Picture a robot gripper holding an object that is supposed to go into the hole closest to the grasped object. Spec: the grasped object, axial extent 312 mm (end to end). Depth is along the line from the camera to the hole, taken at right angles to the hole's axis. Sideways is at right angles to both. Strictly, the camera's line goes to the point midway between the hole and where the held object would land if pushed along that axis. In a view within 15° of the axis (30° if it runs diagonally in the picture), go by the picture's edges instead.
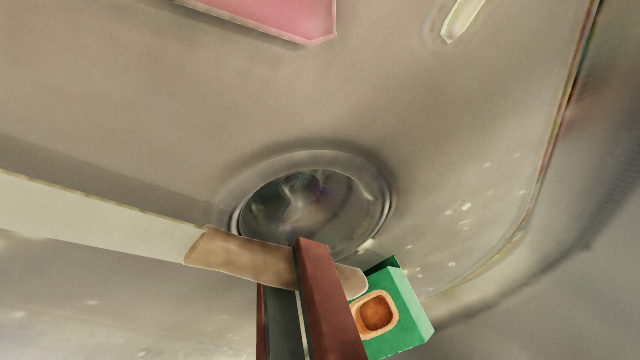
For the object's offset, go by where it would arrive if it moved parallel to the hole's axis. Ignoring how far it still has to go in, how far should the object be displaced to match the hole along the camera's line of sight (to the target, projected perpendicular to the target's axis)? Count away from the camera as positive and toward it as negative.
-1.8 mm

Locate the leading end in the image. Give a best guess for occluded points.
[357, 287]

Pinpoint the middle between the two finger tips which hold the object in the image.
[292, 263]

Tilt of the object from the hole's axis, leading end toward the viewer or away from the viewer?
Toward

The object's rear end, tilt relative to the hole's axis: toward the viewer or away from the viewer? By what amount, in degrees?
14° away

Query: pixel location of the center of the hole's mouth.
[371, 314]

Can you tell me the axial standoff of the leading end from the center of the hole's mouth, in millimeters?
7.9

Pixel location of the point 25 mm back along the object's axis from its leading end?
[332, 280]

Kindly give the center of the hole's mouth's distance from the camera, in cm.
17.7 cm

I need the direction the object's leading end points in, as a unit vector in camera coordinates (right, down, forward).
[0.72, 0.42, 0.55]

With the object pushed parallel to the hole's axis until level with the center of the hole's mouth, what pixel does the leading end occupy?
[362, 286]

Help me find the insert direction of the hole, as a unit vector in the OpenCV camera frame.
[0.52, 0.35, 0.78]
